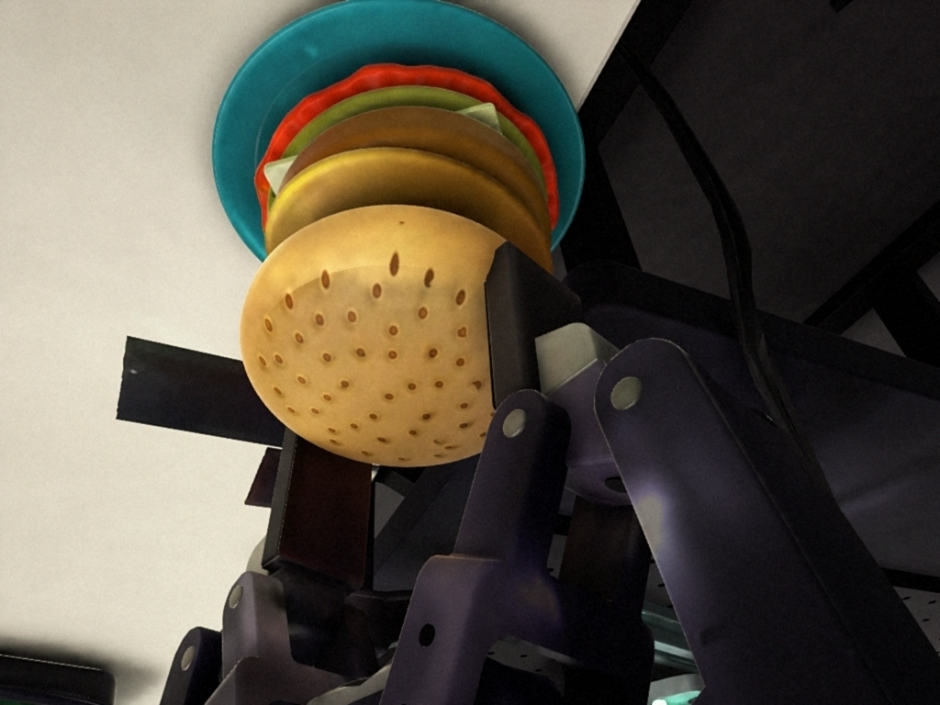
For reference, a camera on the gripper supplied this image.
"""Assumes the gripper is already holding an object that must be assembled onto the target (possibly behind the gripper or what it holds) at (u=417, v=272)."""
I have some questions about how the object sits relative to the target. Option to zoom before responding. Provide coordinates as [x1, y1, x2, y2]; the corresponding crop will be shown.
[150, 50, 710, 610]
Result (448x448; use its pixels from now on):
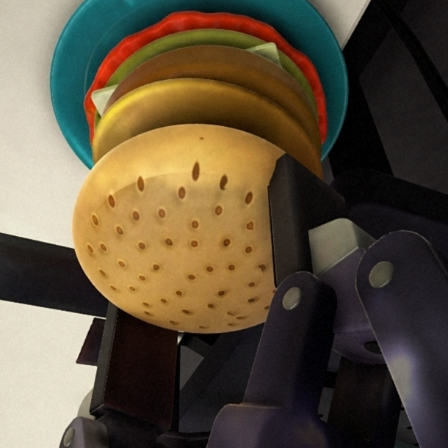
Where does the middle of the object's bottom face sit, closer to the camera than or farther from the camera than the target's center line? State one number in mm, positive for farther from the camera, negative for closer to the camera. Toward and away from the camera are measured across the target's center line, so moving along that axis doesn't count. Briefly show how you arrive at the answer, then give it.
Leading end at (203, 226), target at (214, 178)
Gap along the axis ≈ 16.5 mm
Pushed straight on, it lands at (203, 186)
Its miss has a component of 8.2 px farther from the camera
Scale that way ≈ 2.52 px/mm
Offset = 8.2 / 2.52 = 3.3 mm
=> 3.3
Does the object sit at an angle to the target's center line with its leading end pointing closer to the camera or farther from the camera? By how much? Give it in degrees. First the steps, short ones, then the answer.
Leading end at (203, 226)
20 mm back along its center line: (198, 278)
If it were straight, that would be at (204, 282)
The difference has a component of 3.5 px closer to the camera
At about 2.43 px/mm, that's 3.5 / 2.43 = 1.4 mm
Its tail end leans asin(1.4 / 20) = 4° that way, so its leading end points farther from the camera
=> 4° farther
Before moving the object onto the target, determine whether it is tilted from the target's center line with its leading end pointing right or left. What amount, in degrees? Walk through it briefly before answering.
Leading end at (203, 226)
20 mm back along its center line: (198, 278)
If it were straight, that would be at (204, 282)
The difference has a component of 6.2 px left
At about 3.95 px/mm, that's 6.2 / 3.95 = 1.6 mm
Its tail end leans asin(1.6 / 20) = 5° that way, so its leading end points right
=> 5° right
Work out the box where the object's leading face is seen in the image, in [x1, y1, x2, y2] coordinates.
[81, 121, 324, 303]
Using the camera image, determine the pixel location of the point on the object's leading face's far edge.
(205, 304)
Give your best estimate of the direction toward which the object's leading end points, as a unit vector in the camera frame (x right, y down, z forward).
[0.00, -0.69, 0.72]
